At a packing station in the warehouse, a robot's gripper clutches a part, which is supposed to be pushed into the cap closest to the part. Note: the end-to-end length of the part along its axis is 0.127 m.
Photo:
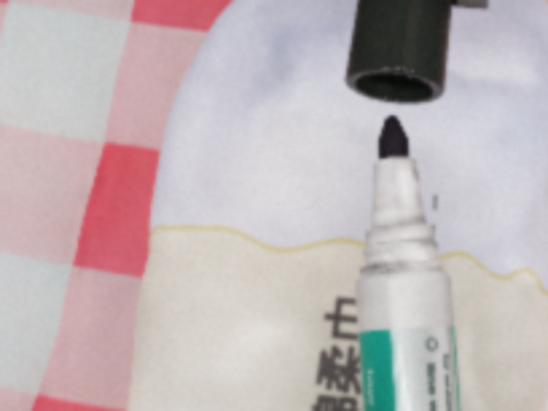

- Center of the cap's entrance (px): (394, 87)
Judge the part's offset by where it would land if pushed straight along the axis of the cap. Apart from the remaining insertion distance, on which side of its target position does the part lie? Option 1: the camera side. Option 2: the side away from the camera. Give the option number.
2
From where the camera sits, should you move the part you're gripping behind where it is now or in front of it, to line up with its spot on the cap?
In front
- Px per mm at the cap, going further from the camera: 2.0
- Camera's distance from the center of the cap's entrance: 17.4 cm
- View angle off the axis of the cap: 71°
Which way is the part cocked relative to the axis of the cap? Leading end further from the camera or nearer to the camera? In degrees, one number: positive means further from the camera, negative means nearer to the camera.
-3
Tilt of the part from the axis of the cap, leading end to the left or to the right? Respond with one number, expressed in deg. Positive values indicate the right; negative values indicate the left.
-11
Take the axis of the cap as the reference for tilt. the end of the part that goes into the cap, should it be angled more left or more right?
right
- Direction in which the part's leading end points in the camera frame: [-0.07, -1.00, 0.06]
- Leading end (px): (391, 116)
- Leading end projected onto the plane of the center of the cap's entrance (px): (393, 95)
